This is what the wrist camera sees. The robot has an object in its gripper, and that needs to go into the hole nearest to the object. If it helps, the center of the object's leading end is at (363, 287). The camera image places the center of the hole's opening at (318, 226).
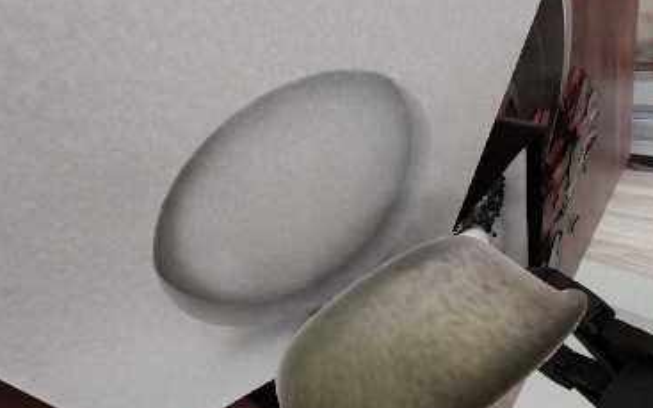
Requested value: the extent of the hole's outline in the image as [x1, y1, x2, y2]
[152, 70, 432, 326]
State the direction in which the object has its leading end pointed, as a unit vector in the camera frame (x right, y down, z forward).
[-0.56, -0.81, 0.18]
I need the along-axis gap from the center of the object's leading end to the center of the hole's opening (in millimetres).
9 mm
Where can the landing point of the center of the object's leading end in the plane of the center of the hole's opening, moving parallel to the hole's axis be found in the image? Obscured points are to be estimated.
(349, 269)
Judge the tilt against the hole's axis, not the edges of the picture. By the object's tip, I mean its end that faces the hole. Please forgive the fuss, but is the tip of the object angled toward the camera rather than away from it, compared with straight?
Yes
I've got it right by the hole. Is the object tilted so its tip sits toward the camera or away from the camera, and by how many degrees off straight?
Tip toward the camera, 18°
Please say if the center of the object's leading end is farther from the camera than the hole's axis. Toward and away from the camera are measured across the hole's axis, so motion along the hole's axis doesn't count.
yes
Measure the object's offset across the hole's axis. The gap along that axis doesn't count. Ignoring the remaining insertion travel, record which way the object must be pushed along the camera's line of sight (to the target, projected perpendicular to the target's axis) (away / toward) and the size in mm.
Toward, 32 mm
